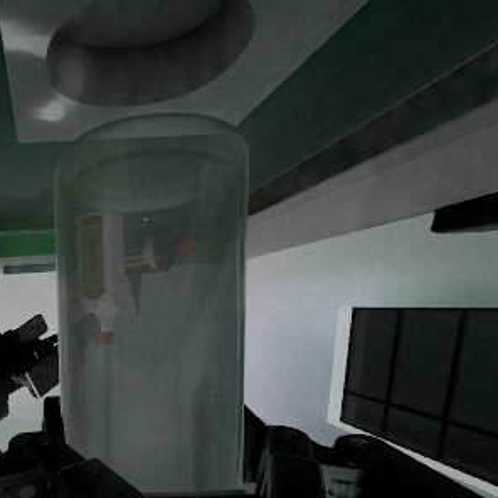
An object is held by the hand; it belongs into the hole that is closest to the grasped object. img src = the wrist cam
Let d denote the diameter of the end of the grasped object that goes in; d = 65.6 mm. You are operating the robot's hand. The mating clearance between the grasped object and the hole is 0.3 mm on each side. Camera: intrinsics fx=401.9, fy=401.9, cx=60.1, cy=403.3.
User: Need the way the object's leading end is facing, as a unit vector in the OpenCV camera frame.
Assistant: [-0.03, -0.99, -0.11]
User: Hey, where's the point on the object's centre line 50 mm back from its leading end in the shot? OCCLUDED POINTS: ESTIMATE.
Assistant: [146, 307]
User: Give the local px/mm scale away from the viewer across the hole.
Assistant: 1.7
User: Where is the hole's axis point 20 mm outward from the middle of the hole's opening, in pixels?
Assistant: [144, 126]
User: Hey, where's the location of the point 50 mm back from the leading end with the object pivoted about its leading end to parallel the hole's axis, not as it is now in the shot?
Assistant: [145, 307]
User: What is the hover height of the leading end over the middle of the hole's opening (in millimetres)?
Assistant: 32 mm
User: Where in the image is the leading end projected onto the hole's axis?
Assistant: [144, 163]
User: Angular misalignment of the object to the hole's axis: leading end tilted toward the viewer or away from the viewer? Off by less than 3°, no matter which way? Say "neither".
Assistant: away
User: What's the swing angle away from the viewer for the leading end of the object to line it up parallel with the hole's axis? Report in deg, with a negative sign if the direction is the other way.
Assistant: -7
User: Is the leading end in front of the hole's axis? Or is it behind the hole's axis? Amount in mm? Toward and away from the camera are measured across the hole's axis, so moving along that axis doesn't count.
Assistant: behind, 1 mm
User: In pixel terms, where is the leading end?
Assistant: [144, 163]
